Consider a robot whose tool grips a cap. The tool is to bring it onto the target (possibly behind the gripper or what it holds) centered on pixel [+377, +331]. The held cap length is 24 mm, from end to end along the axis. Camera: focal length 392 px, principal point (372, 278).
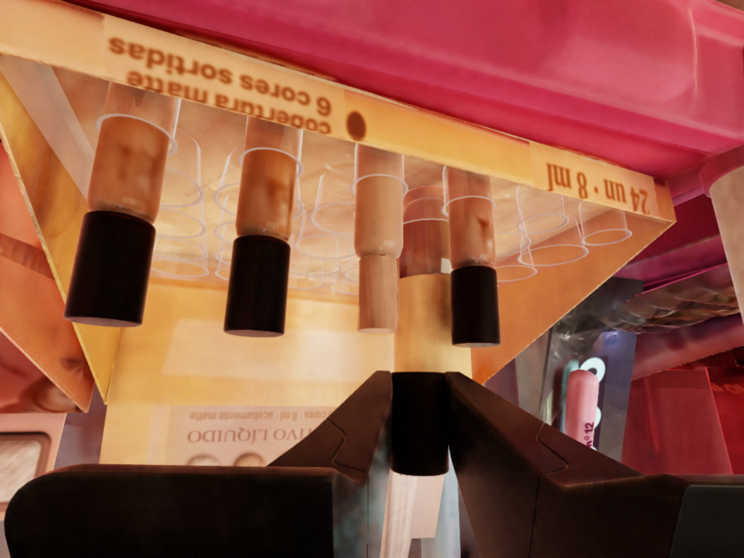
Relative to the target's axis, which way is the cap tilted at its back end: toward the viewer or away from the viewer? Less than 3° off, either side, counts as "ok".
ok
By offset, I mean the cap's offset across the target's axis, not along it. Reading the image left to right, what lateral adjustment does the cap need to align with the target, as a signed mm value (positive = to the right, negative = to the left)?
-11.0 mm
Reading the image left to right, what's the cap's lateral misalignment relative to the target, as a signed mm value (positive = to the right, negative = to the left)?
+11.0 mm
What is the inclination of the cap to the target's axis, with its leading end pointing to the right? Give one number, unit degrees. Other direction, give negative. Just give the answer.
0
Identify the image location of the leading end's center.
(417, 372)
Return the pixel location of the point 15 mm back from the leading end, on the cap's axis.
(419, 432)
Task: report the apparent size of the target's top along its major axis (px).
40
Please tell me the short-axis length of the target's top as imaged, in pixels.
6
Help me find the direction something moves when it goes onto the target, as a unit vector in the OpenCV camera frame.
[0.01, -0.96, 0.28]
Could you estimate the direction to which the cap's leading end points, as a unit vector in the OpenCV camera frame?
[0.01, -0.96, 0.27]
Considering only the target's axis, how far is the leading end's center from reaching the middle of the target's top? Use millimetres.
11.1 mm
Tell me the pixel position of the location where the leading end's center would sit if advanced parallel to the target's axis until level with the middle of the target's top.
(417, 330)
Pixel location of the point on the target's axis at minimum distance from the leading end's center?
(376, 372)
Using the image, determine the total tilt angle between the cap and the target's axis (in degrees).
1
